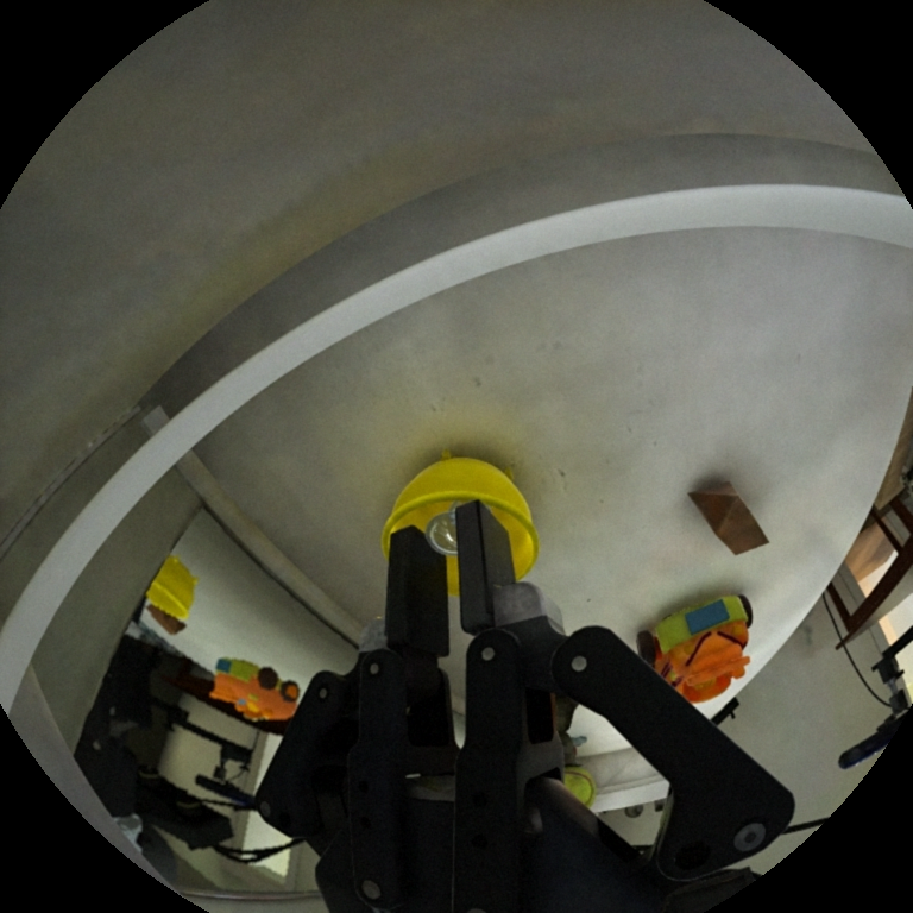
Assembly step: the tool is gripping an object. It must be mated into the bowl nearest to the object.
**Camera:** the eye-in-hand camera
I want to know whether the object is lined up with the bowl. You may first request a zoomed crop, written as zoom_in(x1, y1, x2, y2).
zoom_in(300, 330, 650, 680)
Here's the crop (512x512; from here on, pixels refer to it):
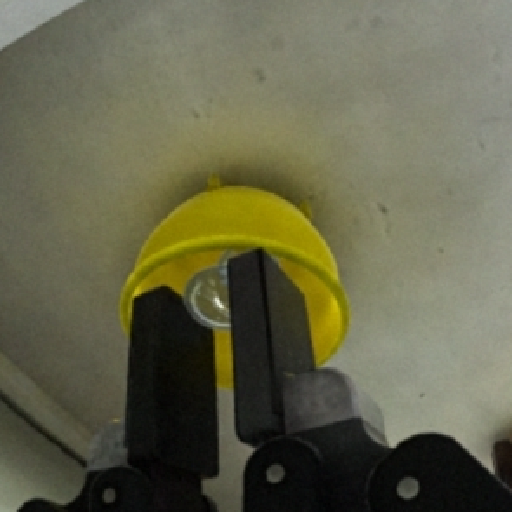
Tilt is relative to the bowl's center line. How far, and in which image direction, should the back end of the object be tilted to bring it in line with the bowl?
4° to the left
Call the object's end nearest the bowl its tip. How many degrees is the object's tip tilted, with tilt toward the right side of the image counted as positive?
-4°
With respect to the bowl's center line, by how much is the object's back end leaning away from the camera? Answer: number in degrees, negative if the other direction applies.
7
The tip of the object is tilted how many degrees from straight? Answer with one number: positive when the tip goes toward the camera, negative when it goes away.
+7°
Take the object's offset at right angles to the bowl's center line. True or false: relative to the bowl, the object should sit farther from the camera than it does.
True
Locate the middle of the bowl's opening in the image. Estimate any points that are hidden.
x=234, y=329
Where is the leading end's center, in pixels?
x=228, y=285
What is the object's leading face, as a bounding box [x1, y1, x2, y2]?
[186, 258, 271, 309]
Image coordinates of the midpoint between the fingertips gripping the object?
x=220, y=292
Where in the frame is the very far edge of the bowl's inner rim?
x=230, y=386
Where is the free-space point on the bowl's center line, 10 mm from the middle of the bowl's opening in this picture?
x=232, y=361
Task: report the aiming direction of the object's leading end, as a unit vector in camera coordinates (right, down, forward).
[-0.02, -0.67, 0.74]
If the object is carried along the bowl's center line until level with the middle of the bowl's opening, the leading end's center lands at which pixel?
x=229, y=275
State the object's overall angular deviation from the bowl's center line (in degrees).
8°
